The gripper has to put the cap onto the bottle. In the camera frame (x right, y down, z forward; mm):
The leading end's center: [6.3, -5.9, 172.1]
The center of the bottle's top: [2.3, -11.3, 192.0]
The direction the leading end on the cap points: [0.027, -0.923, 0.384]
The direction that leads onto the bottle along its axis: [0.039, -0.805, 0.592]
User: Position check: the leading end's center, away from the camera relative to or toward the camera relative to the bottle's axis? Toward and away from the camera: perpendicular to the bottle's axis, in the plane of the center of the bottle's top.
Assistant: toward
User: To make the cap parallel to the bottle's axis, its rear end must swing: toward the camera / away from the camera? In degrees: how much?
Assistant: toward, 14°
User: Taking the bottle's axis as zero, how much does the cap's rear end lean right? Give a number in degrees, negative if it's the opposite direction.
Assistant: 1
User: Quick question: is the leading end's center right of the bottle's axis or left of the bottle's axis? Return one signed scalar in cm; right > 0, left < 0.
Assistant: 0.46
